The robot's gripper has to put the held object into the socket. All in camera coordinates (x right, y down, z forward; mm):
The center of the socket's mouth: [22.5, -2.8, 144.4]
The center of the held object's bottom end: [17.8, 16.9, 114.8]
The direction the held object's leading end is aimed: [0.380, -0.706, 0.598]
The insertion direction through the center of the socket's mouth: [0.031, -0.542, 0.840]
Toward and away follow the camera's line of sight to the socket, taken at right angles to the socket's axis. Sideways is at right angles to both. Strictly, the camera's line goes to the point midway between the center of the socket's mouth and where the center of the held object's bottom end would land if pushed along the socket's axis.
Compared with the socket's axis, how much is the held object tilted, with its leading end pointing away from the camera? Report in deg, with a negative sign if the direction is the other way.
-11.7
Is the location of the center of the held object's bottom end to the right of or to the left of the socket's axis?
Left
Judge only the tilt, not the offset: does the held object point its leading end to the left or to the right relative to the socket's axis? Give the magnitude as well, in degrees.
Right, 23.7°
